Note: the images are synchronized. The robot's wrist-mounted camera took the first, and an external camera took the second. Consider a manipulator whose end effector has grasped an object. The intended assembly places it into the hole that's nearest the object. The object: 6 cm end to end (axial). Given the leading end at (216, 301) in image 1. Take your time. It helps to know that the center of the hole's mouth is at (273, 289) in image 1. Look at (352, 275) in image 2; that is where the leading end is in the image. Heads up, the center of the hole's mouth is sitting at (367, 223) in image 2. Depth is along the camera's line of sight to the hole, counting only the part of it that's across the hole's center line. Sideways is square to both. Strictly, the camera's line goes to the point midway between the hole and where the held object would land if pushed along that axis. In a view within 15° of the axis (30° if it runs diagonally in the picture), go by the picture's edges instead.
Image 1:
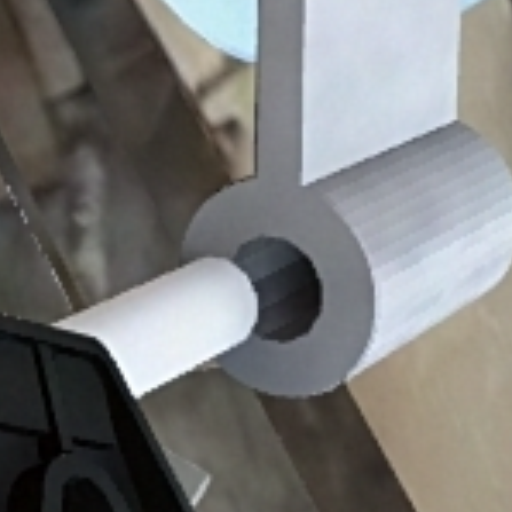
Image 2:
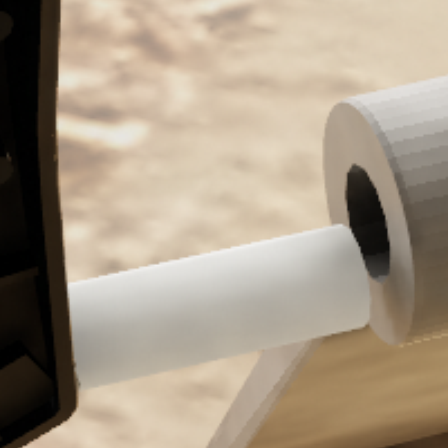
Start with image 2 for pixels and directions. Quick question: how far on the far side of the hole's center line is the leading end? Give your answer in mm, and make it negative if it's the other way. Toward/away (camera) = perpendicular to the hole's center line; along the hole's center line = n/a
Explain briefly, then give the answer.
Image 2: leading end at (352, 275), hole at (367, 223)
Image 1: leading end at (216, 301), hole at (273, 289)
Let g be the gap along the axis, d the offset away from image 2's camera, and s the offset downward in image 2
s ≈ 3.6 mm
In image 2 it looks 2.0 mm out along the axis: 0.96 g + 0.3 d = 2.0
In image 1 it looks 4.8 mm out along the axis: 0.56 g - 0.62 d + 0.56 s = 4.8
Solving: g = 2.7 mm, d = -2.0 mm
Final answer: -2.0

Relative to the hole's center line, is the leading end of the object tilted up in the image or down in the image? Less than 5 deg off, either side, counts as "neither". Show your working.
Leading end at (352, 275)
20 mm back along its center line: (100, 331)
If it were straight, that would be at (102, 334)
The difference has a component of 3.2 px up in the image
At about 13.41 px/mm, that's 3.2 / 13.41 = 0.2 mm
Its tail end leans asin(0.2 / 20) = 1° that way, so its leading end points down in the image
Final answer: neither

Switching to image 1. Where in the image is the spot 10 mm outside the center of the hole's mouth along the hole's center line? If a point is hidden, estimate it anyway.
(211, 321)

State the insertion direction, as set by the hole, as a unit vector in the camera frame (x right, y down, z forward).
[0.57, -0.26, 0.78]

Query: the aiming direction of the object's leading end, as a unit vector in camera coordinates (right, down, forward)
[0.55, -0.24, 0.80]

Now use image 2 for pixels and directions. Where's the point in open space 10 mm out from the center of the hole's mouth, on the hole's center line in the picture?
(244, 252)

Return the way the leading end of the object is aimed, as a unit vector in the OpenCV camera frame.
[0.93, -0.20, 0.31]

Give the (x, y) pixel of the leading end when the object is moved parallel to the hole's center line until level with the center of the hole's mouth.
(386, 267)

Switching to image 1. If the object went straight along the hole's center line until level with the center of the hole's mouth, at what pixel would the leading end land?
(233, 293)

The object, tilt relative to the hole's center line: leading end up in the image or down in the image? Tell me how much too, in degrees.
0 deg
